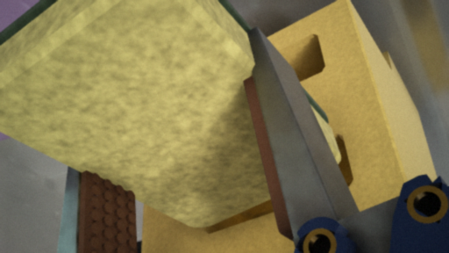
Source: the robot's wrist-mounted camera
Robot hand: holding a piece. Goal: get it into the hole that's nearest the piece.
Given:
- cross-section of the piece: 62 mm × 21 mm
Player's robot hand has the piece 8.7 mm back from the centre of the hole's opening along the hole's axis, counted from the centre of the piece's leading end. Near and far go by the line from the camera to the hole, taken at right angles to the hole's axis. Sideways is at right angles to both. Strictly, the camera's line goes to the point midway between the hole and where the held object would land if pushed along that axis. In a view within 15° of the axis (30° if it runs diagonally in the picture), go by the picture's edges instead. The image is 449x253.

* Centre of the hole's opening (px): (270, 185)
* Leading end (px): (263, 178)
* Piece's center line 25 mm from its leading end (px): (224, 149)
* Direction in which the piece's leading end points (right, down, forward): [0.56, 0.45, 0.70]
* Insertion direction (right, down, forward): [0.56, 0.46, 0.69]
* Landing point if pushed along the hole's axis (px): (274, 186)
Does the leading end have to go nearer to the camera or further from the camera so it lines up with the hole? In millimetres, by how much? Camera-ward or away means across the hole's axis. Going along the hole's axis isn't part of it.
Further, 2.1 mm
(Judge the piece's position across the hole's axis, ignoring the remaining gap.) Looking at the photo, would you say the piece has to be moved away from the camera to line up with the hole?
Yes
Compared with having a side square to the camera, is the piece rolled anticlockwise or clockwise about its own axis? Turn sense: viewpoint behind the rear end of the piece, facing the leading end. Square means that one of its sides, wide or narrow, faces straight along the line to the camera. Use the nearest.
Clockwise
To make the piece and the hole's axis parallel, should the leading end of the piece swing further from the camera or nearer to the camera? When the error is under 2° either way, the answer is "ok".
ok
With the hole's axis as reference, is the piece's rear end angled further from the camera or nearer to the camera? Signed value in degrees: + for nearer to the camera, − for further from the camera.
1
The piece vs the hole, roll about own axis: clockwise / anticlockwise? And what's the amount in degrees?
Anticlockwise, 5°
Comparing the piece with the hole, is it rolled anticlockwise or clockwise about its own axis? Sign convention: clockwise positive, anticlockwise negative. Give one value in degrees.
-5
